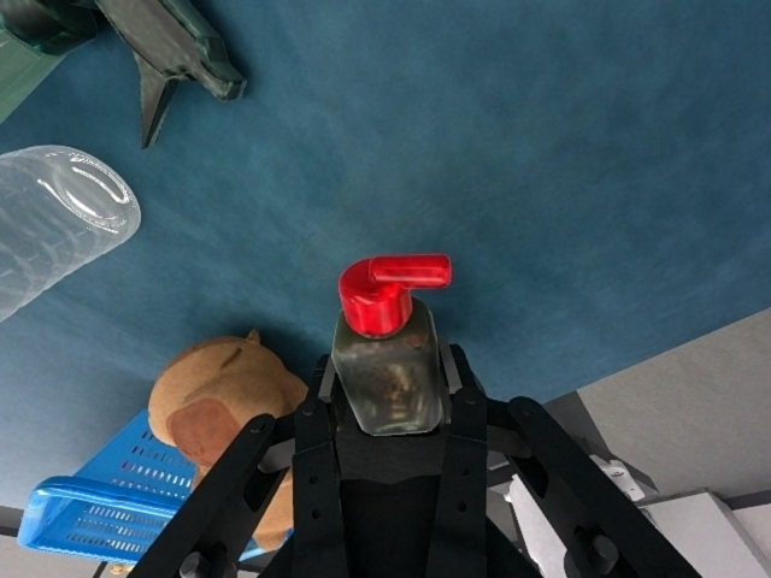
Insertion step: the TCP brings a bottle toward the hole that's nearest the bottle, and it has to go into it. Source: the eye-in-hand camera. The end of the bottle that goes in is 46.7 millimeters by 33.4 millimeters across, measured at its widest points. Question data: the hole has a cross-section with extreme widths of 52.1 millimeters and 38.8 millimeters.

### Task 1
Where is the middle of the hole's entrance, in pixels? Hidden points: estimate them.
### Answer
(399, 404)
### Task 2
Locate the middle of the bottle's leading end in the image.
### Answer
(399, 407)
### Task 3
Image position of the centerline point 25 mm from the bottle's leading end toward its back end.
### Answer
(394, 383)
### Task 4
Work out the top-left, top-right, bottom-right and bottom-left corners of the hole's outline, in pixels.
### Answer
(360, 377), (438, 376), (446, 436), (353, 436)
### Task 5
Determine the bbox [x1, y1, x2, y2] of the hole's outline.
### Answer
[353, 376, 446, 436]
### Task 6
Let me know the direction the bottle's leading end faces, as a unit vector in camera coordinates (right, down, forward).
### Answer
[0.14, 0.77, 0.63]
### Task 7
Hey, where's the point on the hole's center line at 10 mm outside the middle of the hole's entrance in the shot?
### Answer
(398, 395)
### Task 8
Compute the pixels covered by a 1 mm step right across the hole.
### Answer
1.6
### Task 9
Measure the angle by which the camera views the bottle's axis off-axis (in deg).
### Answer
29
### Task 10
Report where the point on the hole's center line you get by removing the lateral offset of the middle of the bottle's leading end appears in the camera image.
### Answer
(399, 401)
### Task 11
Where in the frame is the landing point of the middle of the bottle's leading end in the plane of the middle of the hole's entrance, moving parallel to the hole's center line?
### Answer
(399, 410)
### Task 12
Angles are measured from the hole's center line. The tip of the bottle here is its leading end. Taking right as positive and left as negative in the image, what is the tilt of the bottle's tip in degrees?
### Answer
5°
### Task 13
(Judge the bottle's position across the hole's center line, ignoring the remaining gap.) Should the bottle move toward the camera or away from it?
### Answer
away
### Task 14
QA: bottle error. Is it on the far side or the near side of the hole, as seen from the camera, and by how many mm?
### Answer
Near side, 3.8 mm
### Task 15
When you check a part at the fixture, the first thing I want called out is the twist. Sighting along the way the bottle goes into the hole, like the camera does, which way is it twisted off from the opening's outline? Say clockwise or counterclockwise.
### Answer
counterclockwise
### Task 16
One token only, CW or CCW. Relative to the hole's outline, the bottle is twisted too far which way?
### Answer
CCW
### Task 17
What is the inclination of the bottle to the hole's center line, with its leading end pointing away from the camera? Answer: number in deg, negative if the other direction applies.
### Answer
1
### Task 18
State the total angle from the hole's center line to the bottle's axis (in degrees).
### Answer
5
